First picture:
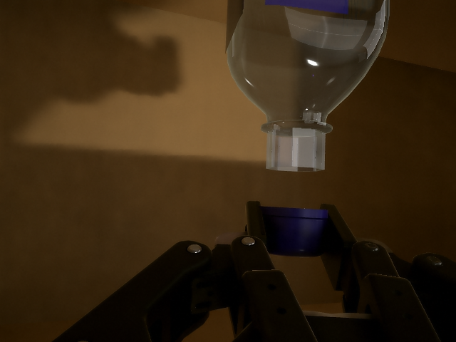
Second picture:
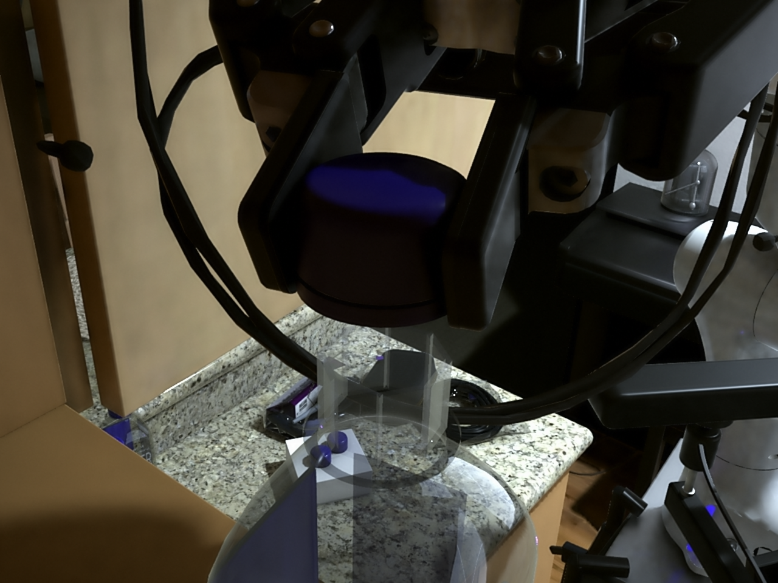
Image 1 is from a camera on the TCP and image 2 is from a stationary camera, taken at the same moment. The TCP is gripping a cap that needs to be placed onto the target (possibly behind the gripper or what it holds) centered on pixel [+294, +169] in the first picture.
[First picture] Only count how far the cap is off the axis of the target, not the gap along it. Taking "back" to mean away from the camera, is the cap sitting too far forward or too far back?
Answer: too far back
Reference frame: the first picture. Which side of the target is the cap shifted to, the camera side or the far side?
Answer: The far side, 2.0 mm.
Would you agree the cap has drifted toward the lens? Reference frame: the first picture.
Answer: No
